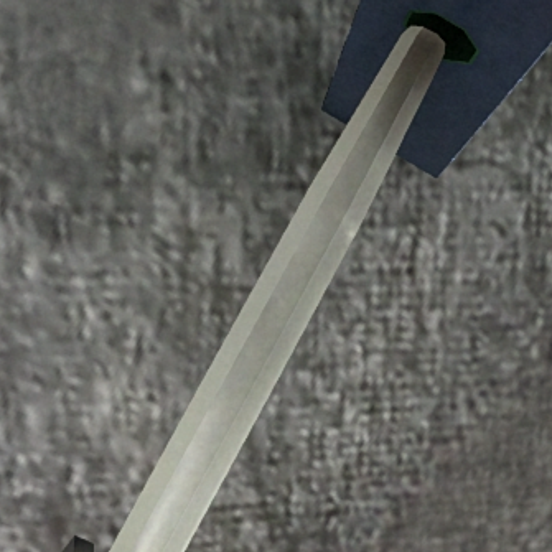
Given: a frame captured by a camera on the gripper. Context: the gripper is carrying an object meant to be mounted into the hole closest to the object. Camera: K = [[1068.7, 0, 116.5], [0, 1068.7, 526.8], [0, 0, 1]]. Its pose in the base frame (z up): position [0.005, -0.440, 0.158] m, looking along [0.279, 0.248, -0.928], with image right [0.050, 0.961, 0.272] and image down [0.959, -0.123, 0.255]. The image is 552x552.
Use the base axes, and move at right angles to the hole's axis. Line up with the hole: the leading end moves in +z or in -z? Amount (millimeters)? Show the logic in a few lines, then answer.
Move right ≈ 1.8 mm, along [0.54, 0.75, 0.38]
Move away from the camera ≈ -0.2 mm, along [0.22, 0.31, -0.93]
z: 1.8 × 0.38 + -0.2 × -0.93 = 0.9 mm
Answer: 0.9 mm +z
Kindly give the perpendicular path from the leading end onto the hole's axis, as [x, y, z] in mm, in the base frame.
[0.9, 1.3, 0.9]
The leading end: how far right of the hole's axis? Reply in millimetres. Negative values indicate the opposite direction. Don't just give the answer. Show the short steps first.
Leading end at (427, 36), hole at (440, 37)
Gap along the axis ≈ 0.8 mm
Pushed straight in, it lands at (430, 32)
Its miss has a component of 11.9 px left
Scale that way ≈ 6.73 px/mm
Offset = 11.9 / 6.73 = 1.8 mm
Answer: -1.8
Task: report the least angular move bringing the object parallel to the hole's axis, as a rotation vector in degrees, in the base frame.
[-2, -3, -5]
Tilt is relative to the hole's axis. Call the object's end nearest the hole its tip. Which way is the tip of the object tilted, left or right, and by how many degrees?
Left, 3 degrees
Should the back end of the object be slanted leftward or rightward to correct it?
It should be slanted leftward.
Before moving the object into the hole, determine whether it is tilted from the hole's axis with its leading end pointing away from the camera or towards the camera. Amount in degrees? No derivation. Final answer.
5 deg towards
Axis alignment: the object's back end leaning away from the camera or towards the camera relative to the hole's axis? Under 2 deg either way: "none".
Away
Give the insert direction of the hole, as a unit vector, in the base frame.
[-0.81, 0.58, 0.00]
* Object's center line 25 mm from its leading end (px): (342, 191)
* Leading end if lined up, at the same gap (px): (437, 42)
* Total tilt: 6 deg
